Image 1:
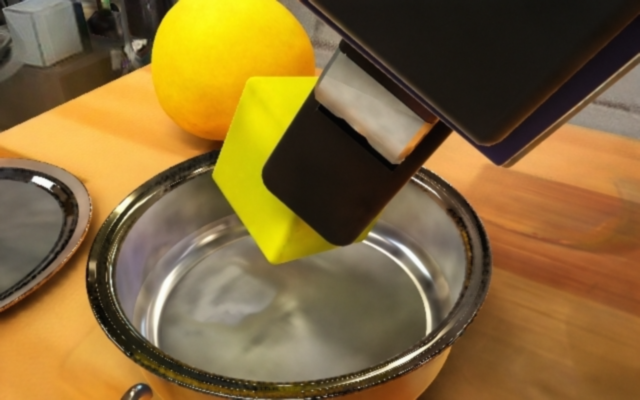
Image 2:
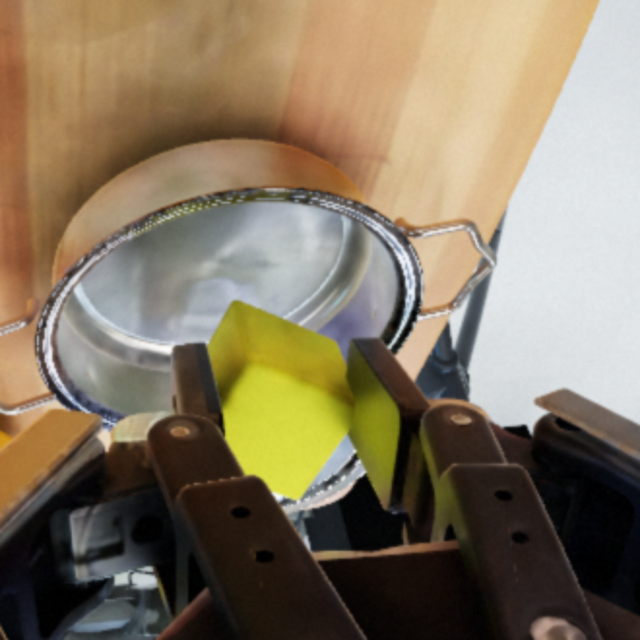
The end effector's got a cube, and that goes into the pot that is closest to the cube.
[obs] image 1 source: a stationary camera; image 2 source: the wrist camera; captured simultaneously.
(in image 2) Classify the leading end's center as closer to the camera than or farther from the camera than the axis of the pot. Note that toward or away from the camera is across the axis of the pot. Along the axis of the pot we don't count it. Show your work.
Image 2: leading end at (258, 366), pot at (235, 340)
Image 1: leading end at (288, 210), pot at (291, 232)
Let g be the gap along the axis, d the offset away from image 2's camera, and s the offset to the right in image 2
s ≈ 4.0 mm
In image 2 it looks 7.6 mm out along the axis: 0.81 g + 0.59 d - 0.01 s = 7.6
In image 1 it looks -0.5 mm across the axis (right is positive): -0.96 d - 0.29 s = -0.5
Solving: g = 9.9 mm, d = -0.7 mm
Answer: Closer

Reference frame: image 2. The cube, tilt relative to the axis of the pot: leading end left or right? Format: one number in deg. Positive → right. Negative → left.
0

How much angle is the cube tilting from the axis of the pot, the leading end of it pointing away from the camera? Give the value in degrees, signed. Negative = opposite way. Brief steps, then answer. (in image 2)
If it were straight, the cube would be seen about 56° from end-on
It's seen about 32° from end-on
Its rear end leans 56 - 32 = 24° closer to the camera, so its leading end points farther from the camera
Answer: 24
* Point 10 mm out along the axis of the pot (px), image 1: (289, 200)
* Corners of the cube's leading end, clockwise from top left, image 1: (208, 176), (302, 164), (365, 243), (270, 269)
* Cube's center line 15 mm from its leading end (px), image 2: (267, 400)
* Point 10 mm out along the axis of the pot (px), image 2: (243, 371)
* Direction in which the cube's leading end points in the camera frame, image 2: [0.00, -0.51, 0.86]
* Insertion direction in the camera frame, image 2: [-0.12, -0.79, 0.59]
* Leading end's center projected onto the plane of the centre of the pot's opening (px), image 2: (250, 334)
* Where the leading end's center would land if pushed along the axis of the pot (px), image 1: (289, 242)
